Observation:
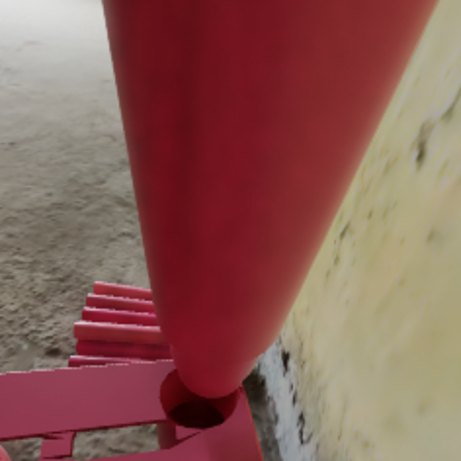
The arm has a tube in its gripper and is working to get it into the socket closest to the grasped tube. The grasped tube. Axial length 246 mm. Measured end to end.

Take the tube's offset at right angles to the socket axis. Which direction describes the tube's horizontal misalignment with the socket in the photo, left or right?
Right
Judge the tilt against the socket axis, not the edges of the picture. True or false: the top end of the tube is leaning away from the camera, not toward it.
False
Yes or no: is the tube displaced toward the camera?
No
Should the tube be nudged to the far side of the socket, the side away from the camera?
No
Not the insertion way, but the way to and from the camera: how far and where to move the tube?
4.5 mm closer to the camera
